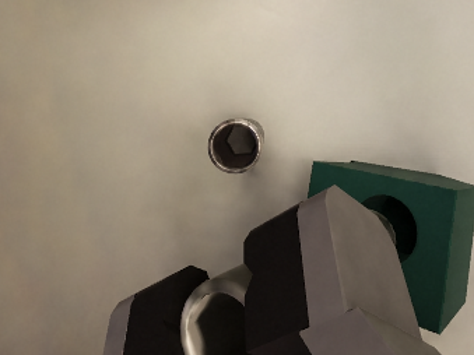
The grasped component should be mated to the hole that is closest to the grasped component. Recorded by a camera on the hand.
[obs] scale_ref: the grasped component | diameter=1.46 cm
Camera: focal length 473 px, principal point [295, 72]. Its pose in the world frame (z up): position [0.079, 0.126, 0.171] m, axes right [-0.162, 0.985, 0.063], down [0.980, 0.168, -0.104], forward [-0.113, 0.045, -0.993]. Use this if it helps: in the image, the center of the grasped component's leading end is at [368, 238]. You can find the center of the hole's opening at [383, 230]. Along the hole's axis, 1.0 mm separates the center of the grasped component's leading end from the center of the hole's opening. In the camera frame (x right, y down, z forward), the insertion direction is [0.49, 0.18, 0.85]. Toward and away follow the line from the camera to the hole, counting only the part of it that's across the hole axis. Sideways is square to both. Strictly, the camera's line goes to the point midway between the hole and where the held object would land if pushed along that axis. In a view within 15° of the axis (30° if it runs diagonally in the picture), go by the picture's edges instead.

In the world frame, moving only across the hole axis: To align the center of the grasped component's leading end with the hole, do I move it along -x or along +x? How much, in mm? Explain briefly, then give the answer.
Move toward the bottom of the picture ≈ -0.7 mm, along [0.87, 0.42, 0.28]
Move to the far side ≈ -4.0 mm, along [0.50, -0.72, -0.48]
x: -0.7 × 0.87 + -4.0 × 0.5 = -2.6 mm
So: -x, 2.6 mm

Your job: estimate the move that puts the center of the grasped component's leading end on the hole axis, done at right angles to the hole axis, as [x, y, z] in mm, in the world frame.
[-2.7, 2.6, 1.7]

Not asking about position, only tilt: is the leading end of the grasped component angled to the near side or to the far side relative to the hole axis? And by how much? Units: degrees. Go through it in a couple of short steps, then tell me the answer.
Leading end at [368, 238]
50 mm back along its center line: [271, 303]
If it were straight, that would be at [257, 275]
The difference has a component of 6.3 px to the near side
At about 5.25 px/mm, that's 6.3 / 5.25 = 1.2 mm
Its tail end leans asin(1.2 / 50) = 1° that way, so its leading end points to the far side
So: far side, 1°

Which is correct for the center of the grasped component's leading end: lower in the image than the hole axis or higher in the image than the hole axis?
lower

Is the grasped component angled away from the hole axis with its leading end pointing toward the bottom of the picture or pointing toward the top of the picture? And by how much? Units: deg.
up, 5°

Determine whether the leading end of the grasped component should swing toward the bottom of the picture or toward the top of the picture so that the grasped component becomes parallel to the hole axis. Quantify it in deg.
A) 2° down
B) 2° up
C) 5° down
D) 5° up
C

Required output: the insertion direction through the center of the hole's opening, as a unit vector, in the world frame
[0.00, 0.55, -0.83]

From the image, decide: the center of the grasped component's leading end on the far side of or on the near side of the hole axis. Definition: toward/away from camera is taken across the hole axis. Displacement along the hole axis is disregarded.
far side
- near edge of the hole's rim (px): [415, 219]
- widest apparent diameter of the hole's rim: 73 px
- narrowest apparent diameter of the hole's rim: 64 px
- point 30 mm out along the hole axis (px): [332, 246]
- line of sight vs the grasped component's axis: 22°
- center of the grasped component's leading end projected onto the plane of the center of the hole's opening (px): [370, 237]
